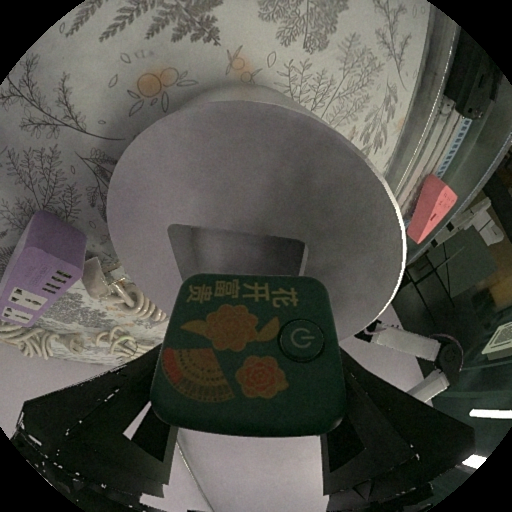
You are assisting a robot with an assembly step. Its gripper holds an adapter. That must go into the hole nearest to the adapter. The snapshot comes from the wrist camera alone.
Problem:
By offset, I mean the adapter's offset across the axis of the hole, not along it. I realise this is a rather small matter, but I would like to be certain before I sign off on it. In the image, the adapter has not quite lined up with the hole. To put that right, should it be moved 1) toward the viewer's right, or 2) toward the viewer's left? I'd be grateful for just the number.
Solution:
2

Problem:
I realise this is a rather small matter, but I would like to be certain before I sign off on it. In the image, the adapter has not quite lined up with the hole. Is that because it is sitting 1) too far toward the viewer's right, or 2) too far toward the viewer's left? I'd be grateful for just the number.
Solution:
1

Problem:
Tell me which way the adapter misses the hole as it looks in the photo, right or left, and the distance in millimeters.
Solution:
Right, 13 millimeters

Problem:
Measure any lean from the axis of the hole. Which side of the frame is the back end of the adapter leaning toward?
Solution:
Right

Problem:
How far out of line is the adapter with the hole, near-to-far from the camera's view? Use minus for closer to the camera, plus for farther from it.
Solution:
+9 mm

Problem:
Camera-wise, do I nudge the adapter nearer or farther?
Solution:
nearer

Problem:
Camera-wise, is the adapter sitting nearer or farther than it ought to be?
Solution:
farther
